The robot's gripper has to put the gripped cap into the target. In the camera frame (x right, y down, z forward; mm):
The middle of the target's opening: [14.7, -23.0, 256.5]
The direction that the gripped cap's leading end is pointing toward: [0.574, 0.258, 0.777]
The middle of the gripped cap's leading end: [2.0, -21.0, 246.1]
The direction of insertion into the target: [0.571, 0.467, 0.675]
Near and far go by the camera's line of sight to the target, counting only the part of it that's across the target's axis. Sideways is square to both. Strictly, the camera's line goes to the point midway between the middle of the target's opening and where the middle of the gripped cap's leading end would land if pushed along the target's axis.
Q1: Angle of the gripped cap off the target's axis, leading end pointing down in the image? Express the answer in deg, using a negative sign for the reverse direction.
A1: -8

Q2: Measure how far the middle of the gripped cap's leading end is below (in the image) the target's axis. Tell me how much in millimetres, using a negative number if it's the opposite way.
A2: 9.3

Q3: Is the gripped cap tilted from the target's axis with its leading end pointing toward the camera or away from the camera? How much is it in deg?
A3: away, 11 degrees
